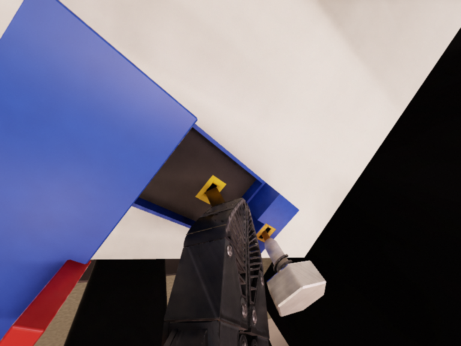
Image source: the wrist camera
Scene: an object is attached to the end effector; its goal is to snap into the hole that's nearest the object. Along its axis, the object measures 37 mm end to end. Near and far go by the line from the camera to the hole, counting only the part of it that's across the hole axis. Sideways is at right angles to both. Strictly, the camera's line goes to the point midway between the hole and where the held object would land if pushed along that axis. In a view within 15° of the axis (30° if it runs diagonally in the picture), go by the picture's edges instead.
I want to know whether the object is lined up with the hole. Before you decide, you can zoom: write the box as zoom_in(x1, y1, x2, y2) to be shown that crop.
zoom_in(180, 150, 280, 250)
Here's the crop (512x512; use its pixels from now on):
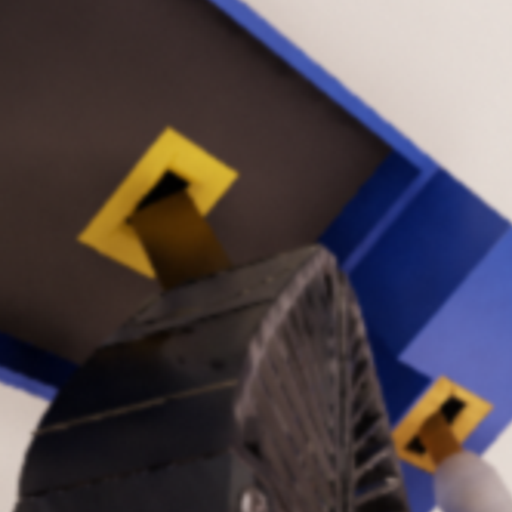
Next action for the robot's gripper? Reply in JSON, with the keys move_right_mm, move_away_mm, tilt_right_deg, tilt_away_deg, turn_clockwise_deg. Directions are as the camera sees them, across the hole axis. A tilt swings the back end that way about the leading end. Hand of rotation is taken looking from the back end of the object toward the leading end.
{"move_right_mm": 0.3, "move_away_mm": -0.5, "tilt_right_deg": 0, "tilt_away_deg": -1, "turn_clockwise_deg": -31}
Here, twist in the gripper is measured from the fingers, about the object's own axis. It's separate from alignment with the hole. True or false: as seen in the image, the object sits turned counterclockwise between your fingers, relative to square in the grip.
False
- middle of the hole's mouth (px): [160, 206]
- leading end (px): [160, 211]
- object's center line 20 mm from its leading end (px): [195, 273]
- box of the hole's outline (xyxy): [118, 165, 200, 245]
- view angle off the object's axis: 35°
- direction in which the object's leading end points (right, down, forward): [-0.38, -0.41, 0.83]
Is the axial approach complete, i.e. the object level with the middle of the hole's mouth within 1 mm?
yes
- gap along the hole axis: 0.7 mm
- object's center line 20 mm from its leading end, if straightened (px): [194, 272]
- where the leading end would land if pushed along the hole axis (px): [159, 209]
